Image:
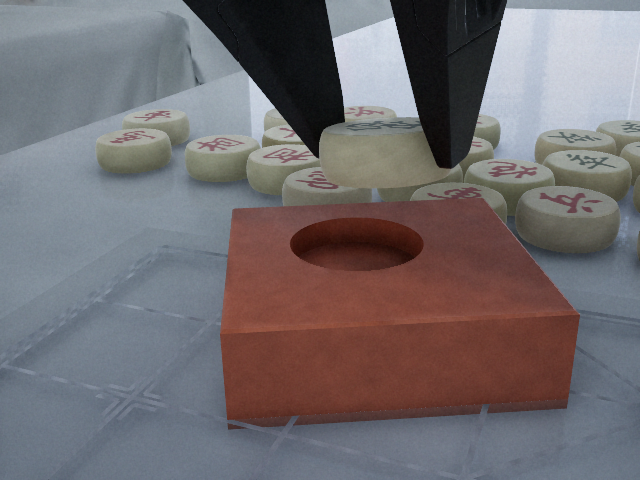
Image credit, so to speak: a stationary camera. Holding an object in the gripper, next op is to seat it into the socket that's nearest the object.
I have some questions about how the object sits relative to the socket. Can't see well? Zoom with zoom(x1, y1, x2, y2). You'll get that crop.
zoom(210, 0, 570, 360)
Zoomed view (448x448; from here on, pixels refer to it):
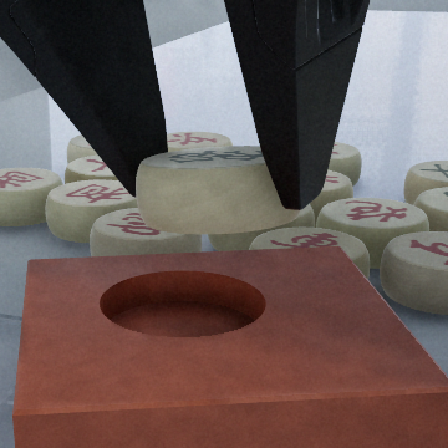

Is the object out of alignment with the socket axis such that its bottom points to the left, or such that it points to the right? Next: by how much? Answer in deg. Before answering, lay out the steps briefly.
Bottom at (220, 217)
10 mm back along its center line: (218, 172)
If it were straight, that would be at (221, 173)
The difference has a component of 2.7 px to the left
At about 4.63 px/mm, that's 2.7 / 4.63 = 0.6 mm
Its upper end leans asin(0.6 / 10) = 3° that way, so its bottom points to the right
So: 3° right

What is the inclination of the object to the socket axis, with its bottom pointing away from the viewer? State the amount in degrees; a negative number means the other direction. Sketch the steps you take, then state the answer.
Bottom at (220, 217)
10 mm back along its center line: (218, 172)
If it were straight, that would be at (221, 173)
The difference has a component of 1.4 px away from the viewer
At about 1.24 px/mm, that's 1.4 / 1.24 = 1.1 mm
Its upper end leans asin(1.1 / 10) = 6° that way, so its bottom points toward the viewer
So: -6

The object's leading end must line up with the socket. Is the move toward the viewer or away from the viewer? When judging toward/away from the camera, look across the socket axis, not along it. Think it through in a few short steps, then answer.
Bottom at (220, 217), socket at (182, 301)
Gap along the axis ≈ 18.3 mm
Pushed straight in, it lands at (219, 293)
Its miss has a component of 8.0 px away from the viewer
Scale that way ≈ 1.74 px/mm
Offset = 8.0 / 1.74 = 4.6 mm
So: Toward

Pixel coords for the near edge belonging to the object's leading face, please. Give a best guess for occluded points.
(221, 234)

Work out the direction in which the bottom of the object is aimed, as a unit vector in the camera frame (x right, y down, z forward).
[0.07, 0.96, 0.28]

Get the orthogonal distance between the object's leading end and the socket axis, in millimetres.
9.5
